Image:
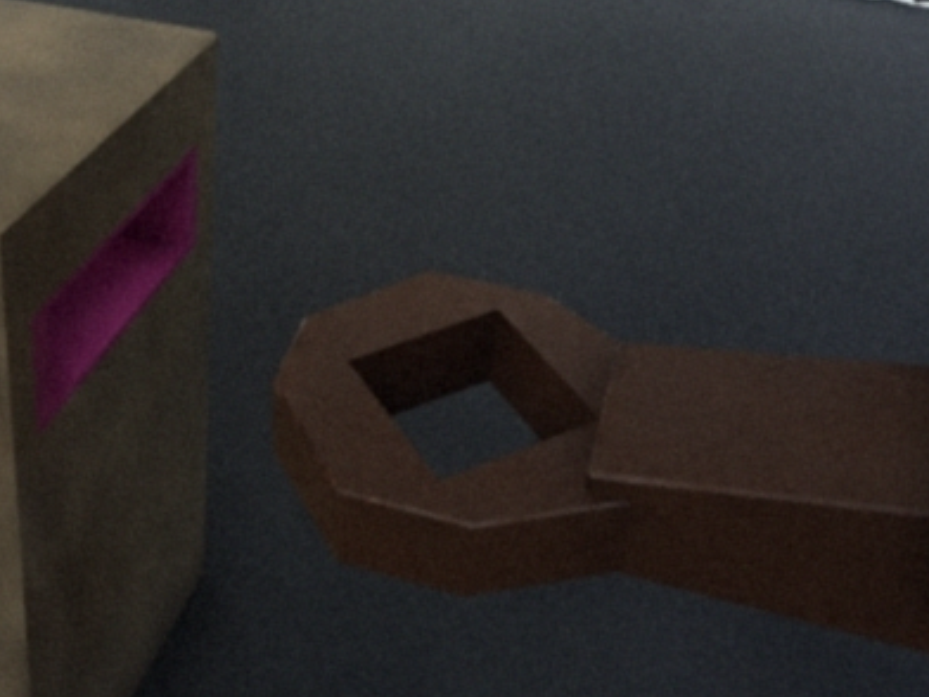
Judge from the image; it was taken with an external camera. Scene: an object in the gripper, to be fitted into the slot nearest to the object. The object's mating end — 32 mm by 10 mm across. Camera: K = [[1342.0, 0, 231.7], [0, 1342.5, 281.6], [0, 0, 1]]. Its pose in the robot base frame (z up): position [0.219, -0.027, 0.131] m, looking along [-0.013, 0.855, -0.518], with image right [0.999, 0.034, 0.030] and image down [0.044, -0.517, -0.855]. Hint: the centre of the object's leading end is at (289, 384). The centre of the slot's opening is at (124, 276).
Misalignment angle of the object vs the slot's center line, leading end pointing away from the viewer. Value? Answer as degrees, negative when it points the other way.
0
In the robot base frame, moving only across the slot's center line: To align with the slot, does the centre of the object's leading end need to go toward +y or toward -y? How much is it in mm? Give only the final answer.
0 mm
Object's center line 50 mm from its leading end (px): (819, 510)
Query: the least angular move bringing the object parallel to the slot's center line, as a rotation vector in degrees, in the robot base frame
[0, 0, 0]
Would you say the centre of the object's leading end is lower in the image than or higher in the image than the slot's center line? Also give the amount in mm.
Lower, 7 mm
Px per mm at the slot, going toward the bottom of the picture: 10.0
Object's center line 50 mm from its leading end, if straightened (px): (819, 512)
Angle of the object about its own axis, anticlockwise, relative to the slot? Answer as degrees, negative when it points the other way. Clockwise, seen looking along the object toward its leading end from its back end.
10
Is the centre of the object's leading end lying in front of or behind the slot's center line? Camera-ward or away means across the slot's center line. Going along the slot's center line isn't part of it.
Behind
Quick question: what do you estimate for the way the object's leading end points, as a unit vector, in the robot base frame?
[-0.95, 0.32, -0.01]
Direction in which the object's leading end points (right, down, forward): [-0.94, -0.20, 0.29]
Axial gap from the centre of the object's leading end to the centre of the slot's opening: 18 mm
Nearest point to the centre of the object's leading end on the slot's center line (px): (292, 314)
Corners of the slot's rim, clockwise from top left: (187, 160), (186, 249), (51, 411), (46, 311)
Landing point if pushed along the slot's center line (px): (126, 345)
